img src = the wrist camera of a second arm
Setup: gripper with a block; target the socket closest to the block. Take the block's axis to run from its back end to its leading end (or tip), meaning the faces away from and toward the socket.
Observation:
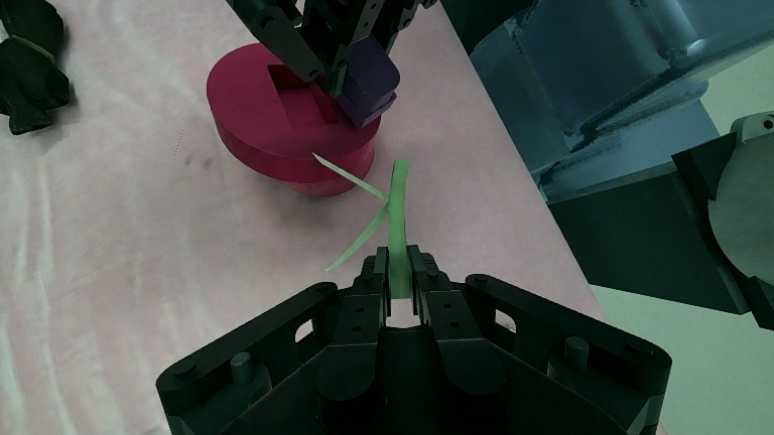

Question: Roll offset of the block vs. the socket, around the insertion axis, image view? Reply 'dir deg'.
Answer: ccw 21
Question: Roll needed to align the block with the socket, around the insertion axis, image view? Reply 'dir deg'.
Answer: cw 21
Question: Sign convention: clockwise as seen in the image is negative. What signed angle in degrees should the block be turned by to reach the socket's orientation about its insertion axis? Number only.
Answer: -21
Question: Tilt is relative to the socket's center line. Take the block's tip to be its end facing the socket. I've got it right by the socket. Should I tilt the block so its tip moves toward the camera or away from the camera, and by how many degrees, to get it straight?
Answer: Tip toward the camera, 25°
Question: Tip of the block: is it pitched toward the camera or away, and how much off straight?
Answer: Away, 25°
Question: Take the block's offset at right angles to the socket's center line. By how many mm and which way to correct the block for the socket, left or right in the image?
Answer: 32.5 mm left
